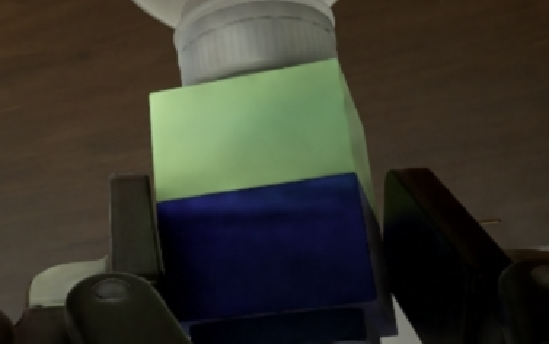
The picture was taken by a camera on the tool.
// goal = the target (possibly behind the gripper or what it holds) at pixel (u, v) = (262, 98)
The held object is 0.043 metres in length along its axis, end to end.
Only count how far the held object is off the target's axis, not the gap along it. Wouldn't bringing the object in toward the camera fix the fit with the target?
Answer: Yes
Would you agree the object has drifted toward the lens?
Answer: No
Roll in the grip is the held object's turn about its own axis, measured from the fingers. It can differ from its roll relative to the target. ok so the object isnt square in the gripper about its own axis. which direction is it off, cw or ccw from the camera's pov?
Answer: ccw
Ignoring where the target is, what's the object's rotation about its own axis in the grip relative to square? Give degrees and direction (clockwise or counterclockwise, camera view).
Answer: 21° counterclockwise
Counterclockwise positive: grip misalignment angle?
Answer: +21°
